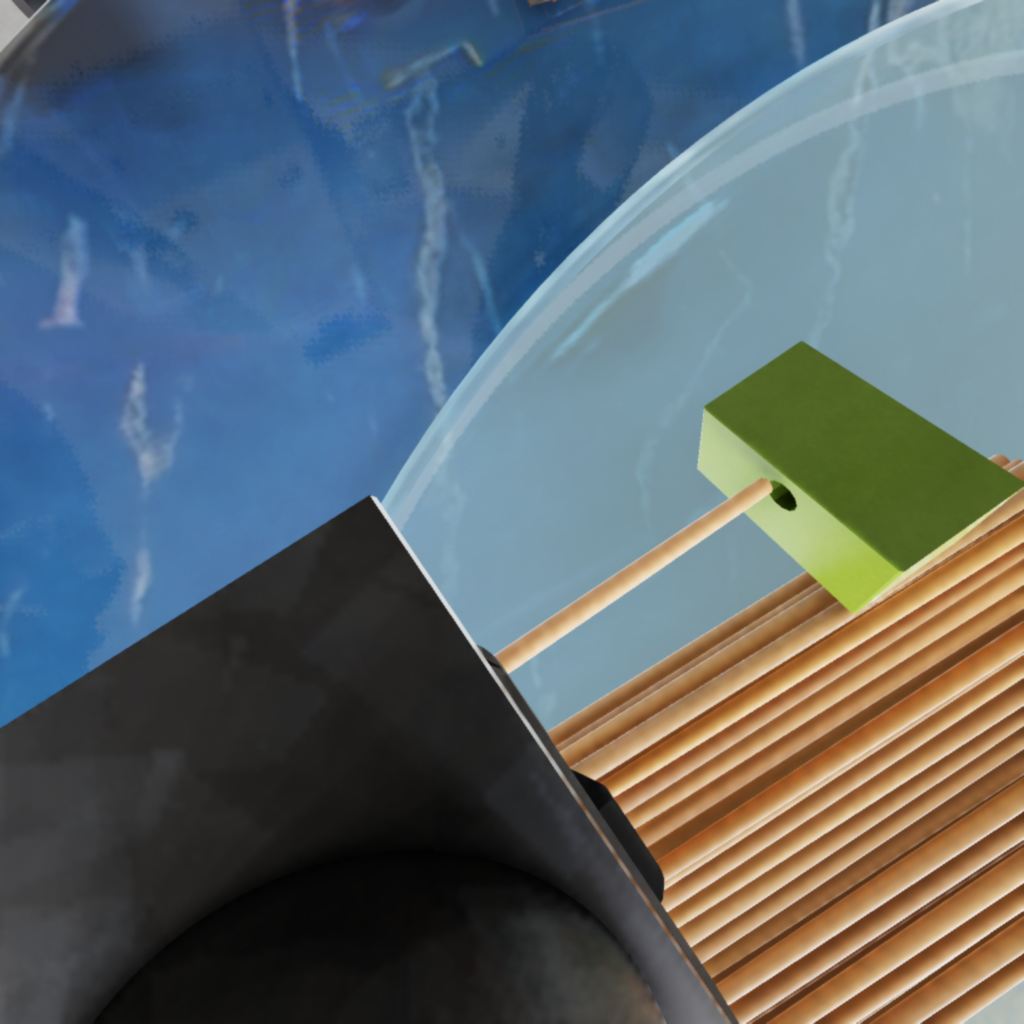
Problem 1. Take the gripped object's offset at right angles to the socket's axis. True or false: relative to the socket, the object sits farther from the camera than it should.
False
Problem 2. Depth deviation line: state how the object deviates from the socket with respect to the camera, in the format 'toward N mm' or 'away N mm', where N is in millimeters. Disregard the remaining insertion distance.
toward 5.3 mm
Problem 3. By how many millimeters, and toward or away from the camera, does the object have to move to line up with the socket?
5.3 mm away from the camera.
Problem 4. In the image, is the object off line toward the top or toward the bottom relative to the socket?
Toward the top
